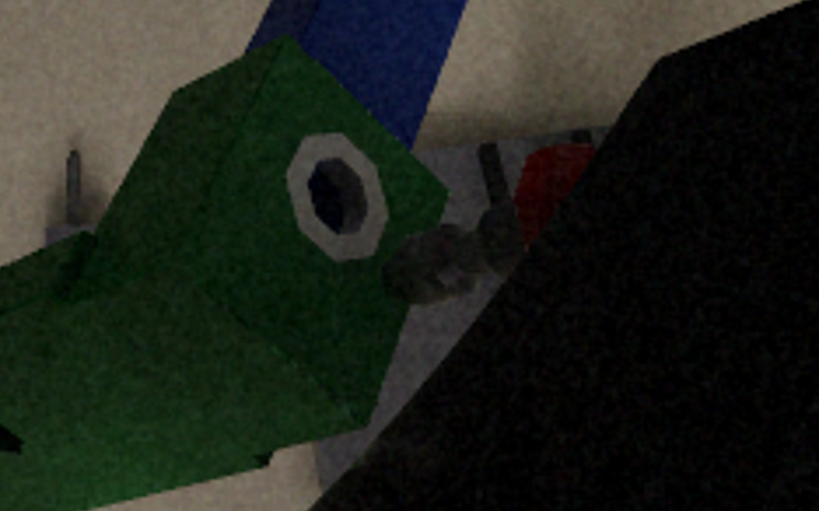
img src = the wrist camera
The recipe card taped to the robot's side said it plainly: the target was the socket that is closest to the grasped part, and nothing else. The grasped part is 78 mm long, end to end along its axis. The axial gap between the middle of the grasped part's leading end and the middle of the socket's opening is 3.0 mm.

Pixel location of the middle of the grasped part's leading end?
(391, 280)
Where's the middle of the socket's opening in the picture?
(337, 196)
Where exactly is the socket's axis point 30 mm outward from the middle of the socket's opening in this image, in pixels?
(617, 87)
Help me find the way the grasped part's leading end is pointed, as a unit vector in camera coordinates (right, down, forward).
[-0.72, 0.33, 0.61]
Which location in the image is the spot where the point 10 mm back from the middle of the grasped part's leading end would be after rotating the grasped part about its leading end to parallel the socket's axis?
(480, 251)
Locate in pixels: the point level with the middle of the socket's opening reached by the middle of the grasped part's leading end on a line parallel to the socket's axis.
(366, 288)
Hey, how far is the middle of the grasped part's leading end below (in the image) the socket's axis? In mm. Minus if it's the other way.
8.2
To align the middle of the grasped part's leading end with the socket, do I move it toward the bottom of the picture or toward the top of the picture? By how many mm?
up, 8.2 mm
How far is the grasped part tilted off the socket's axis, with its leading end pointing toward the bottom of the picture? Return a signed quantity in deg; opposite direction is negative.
0
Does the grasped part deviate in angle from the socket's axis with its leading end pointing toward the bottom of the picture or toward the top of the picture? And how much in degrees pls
0 degrees
